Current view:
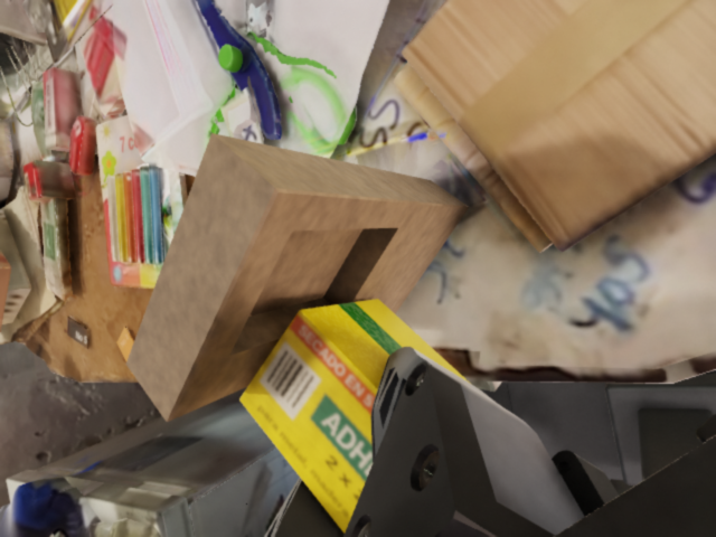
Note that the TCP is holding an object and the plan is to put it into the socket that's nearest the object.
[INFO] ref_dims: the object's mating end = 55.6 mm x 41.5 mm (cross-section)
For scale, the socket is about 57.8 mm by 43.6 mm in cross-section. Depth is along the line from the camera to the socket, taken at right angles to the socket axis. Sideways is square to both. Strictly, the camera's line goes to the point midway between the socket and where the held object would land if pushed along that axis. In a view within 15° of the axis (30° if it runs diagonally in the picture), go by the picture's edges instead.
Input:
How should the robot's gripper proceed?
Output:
Twist the object 7° counterclockwise, as seen from its rear end. Shift the object 17 mm up in the image and 30 mm toward the camera. Then guide it straight in.
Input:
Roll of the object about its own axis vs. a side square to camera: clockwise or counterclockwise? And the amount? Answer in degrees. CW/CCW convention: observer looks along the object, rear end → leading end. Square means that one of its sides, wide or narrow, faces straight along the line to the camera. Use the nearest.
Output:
30° counterclockwise
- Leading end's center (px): (314, 342)
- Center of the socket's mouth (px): (323, 284)
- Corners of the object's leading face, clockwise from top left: (296, 306), (375, 296), (327, 366), (237, 399)
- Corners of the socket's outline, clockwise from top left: (292, 230), (398, 227), (342, 316), (228, 356)
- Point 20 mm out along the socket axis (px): (367, 325)
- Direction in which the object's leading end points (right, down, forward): [-0.70, -0.60, 0.38]
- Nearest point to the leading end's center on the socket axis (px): (325, 286)
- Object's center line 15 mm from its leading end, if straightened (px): (341, 369)
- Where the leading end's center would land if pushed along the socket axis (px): (312, 340)
